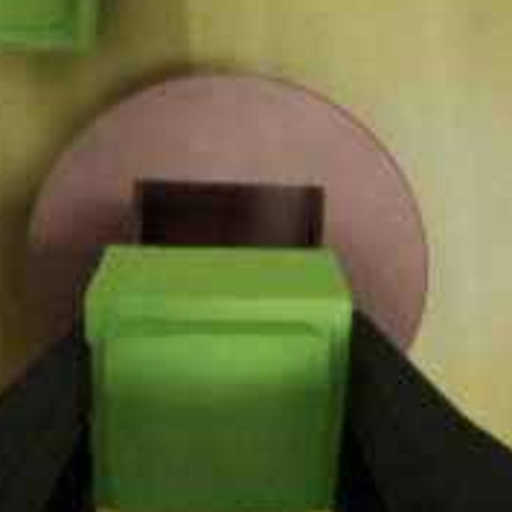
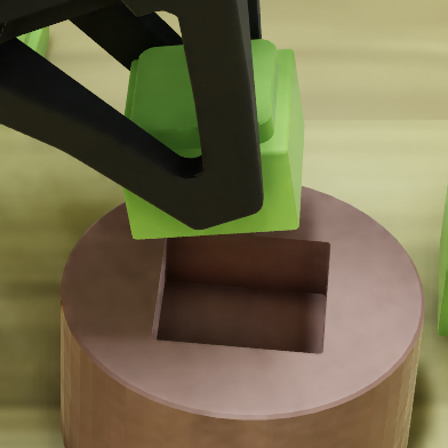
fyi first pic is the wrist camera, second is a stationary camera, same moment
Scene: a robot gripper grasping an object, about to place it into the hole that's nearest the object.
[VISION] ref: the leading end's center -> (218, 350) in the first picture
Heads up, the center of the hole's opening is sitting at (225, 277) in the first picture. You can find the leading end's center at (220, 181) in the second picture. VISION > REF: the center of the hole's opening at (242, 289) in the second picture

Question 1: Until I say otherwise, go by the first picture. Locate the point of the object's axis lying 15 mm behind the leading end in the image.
(216, 399)

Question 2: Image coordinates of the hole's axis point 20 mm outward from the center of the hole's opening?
(222, 301)

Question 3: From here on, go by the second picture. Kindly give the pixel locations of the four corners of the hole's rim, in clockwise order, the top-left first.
(167, 228), (330, 242), (322, 354), (150, 339)

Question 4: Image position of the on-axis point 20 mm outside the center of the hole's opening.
(248, 213)

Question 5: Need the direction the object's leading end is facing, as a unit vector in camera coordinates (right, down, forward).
[0.15, 0.74, 0.65]

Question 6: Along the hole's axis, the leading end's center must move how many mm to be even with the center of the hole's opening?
27.2 mm

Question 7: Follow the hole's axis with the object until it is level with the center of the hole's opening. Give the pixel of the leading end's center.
(214, 286)

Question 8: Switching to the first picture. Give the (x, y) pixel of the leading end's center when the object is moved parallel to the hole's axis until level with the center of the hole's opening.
(223, 309)

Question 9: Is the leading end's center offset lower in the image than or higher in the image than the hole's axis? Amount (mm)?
5.7 mm lower

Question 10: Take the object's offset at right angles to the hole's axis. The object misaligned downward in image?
Yes

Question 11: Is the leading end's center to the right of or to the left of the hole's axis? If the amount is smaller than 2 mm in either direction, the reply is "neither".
neither

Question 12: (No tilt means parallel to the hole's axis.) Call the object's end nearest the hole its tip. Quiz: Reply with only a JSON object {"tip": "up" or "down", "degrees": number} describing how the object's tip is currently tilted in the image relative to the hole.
{"tip": "up", "degrees": 10}

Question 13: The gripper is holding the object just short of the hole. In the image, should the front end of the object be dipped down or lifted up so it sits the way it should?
down

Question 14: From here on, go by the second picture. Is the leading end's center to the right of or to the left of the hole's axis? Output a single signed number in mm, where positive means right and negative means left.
-5.7

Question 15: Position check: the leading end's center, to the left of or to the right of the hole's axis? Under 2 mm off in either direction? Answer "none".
Left
